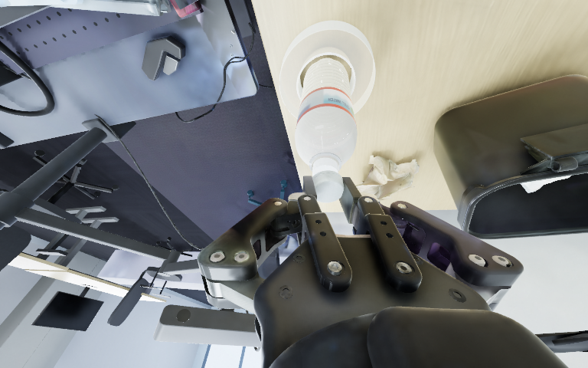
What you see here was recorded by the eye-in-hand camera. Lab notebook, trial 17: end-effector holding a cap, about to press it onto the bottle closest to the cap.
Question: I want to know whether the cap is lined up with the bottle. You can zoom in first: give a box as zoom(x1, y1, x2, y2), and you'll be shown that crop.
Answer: zoom(290, 120, 390, 220)
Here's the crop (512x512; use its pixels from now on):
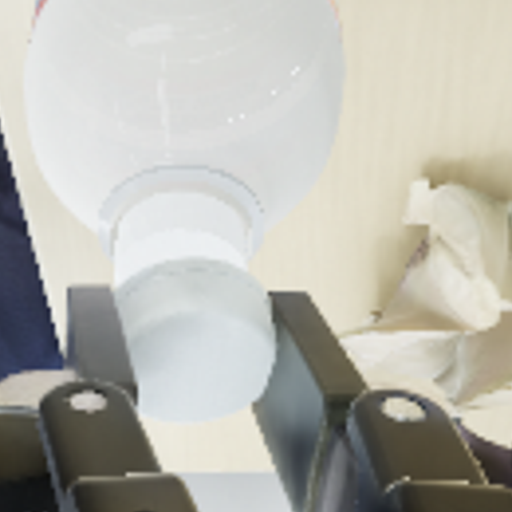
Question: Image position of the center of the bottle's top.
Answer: (179, 276)
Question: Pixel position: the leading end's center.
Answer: (185, 321)
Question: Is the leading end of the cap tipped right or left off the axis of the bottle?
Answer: left
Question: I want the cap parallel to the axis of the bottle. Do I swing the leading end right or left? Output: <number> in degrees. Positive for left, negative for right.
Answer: -6
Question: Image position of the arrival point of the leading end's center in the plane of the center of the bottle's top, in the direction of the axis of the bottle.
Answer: (185, 282)
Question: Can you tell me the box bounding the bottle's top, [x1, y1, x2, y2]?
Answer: [114, 229, 245, 319]
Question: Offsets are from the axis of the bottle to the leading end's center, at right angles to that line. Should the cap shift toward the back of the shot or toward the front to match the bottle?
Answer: Toward the front
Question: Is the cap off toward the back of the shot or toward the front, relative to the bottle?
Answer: Toward the back
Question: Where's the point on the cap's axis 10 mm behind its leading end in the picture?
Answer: (191, 364)
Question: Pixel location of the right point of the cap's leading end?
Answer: (271, 315)
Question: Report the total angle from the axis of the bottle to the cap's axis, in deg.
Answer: 8 degrees
